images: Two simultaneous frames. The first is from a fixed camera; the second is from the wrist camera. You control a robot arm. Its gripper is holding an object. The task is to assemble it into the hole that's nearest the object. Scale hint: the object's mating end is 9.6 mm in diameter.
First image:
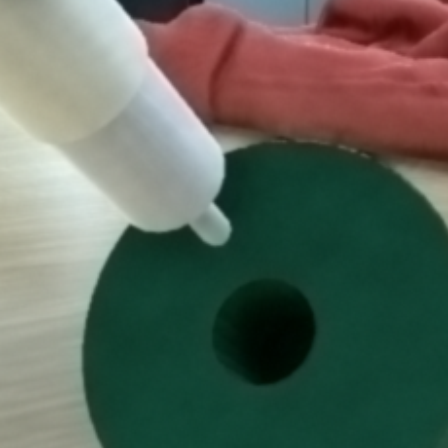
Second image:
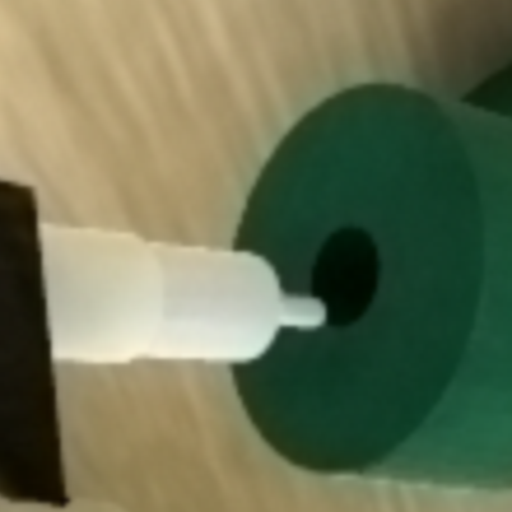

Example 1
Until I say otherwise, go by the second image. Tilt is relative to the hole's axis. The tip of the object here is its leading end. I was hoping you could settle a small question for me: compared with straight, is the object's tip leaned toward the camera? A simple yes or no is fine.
No

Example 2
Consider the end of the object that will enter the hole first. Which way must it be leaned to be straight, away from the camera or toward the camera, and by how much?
Toward the camera, 7°

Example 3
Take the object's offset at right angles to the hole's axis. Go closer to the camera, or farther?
Farther.

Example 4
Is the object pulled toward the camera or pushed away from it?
pulled

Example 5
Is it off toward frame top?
No

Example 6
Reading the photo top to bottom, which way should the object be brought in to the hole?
Toward the top

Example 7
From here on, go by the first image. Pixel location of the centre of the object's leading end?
[221, 237]

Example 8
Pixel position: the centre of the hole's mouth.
[262, 331]

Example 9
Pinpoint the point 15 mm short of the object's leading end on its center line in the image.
[144, 150]

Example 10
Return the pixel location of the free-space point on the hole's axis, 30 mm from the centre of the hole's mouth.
[109, 218]

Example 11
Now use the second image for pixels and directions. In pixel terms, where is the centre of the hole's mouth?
[344, 276]

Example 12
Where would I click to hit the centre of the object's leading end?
[321, 312]

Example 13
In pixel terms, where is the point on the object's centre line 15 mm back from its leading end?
[207, 304]

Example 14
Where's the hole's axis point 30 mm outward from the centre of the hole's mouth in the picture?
[99, 225]

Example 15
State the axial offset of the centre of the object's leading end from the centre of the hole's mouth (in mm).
7.1 mm

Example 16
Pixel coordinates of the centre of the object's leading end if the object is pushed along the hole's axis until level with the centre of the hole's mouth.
[375, 323]

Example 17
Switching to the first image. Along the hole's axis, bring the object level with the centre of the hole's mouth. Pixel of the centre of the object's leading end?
[249, 261]
